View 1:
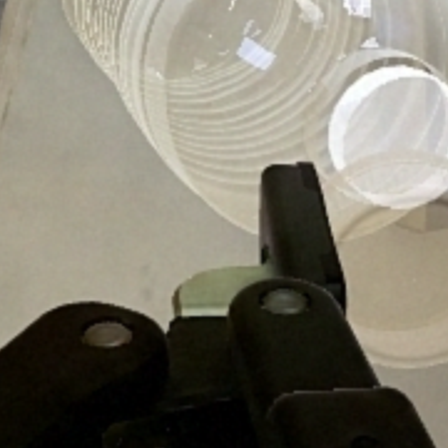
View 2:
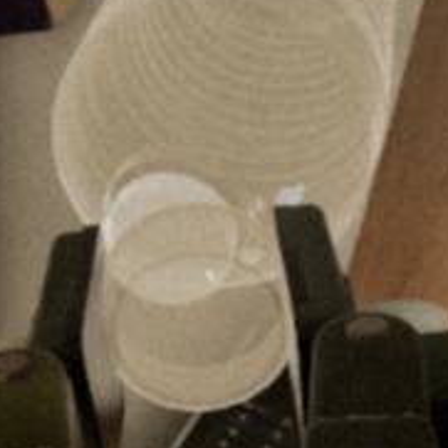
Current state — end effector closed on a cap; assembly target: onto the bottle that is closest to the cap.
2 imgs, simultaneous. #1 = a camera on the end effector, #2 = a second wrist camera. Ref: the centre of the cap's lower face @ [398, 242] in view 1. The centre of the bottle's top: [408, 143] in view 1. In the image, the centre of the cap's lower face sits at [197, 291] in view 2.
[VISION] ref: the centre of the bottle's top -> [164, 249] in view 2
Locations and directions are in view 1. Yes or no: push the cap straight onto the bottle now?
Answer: No. Swing the cap's rear end 12 degrees right and 5 degrees up in the image, pivoting on its leading end. Shift the cap 11 mm right and 7 mm up in the image. Then push it straight on.
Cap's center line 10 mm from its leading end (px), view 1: [412, 276]
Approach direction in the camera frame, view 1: [-0.20, -0.23, 0.95]
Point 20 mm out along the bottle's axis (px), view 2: [135, 319]
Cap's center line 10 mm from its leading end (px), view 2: [198, 326]
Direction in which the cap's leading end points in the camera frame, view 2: [0.03, -0.49, 0.87]
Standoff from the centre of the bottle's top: 23 mm
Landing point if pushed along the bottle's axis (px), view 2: [225, 211]
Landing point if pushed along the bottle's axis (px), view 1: [341, 190]
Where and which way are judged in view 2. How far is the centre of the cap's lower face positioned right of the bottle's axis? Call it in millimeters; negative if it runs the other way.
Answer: 7
